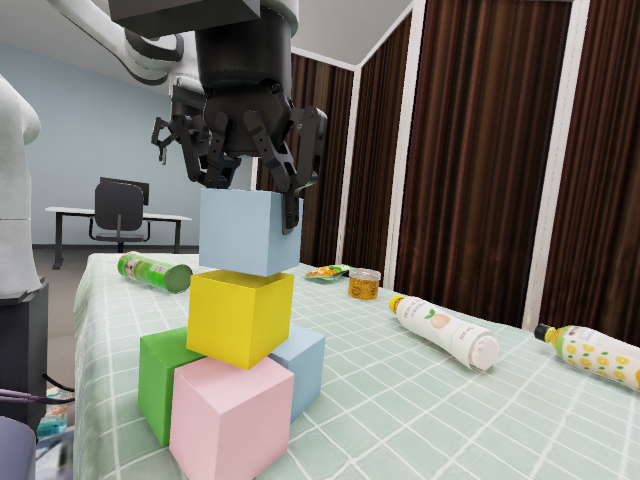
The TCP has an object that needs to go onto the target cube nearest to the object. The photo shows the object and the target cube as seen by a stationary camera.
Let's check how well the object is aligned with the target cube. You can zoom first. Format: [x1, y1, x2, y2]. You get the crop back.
[140, 130, 360, 350]
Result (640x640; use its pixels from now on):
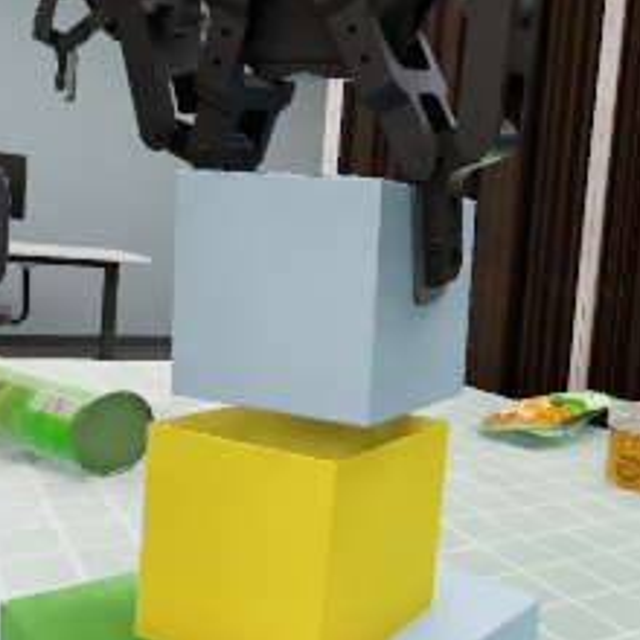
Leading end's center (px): (328, 396)
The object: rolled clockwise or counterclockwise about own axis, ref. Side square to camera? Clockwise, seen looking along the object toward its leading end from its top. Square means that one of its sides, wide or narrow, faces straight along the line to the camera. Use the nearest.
Clockwise
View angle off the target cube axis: 77°
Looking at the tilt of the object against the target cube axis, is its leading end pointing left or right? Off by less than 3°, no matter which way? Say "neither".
neither
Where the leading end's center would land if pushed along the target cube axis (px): (326, 422)
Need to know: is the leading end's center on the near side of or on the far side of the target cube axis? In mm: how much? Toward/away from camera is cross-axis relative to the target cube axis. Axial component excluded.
Hard to tell from this view: probably between 14 mm to the near side and 5 mm to the far side. I'd look again from closer, or from another side.
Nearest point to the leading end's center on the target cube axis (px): (313, 394)
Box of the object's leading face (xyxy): [166, 372, 464, 429]
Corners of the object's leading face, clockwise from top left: (166, 398), (299, 372), (464, 394), (368, 429)
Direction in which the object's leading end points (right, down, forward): [-0.07, 0.99, 0.08]
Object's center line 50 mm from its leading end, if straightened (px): (340, 247)
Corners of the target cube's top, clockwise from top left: (146, 419), (291, 391), (451, 420), (338, 461)
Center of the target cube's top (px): (311, 420)
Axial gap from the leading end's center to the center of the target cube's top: 9 mm
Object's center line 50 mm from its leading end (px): (336, 246)
